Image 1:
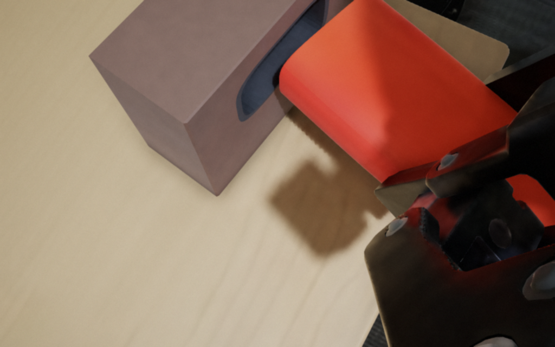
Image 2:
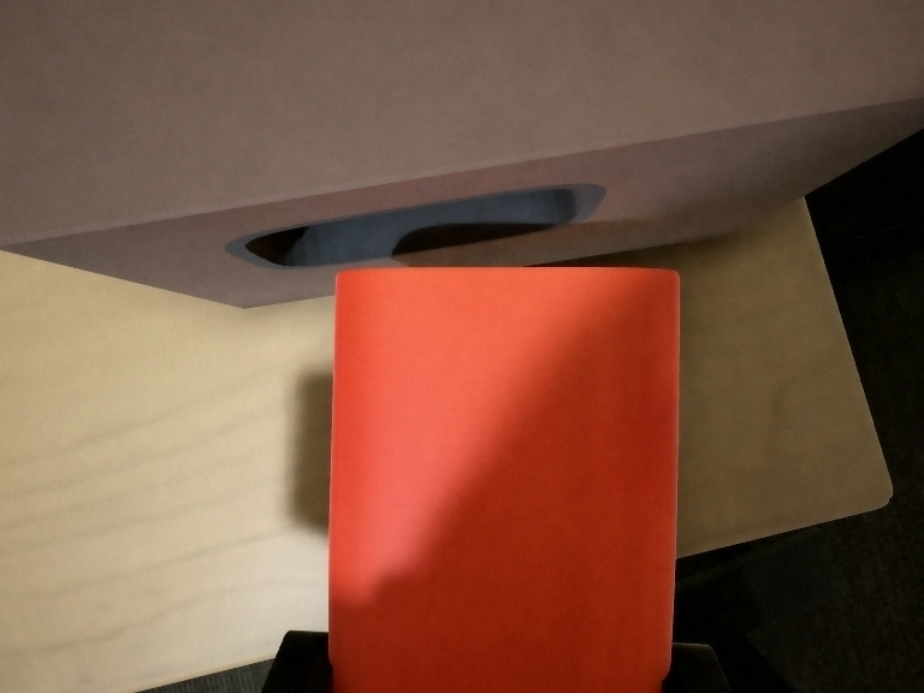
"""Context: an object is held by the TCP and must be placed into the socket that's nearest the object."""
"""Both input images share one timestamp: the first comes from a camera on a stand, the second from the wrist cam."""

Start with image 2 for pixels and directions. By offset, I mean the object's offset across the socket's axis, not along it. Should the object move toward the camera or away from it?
away
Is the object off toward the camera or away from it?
toward
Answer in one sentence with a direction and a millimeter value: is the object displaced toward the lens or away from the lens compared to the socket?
It is displaced 3.7 mm toward the lens.
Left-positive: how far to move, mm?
10.0 mm
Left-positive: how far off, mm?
-10.0 mm
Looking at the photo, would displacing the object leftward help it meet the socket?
Yes
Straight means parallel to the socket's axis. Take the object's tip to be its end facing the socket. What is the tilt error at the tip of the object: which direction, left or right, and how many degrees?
Right, 9°
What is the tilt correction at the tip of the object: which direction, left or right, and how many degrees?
Left, 9°
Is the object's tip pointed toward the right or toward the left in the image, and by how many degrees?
Toward the right, 9°
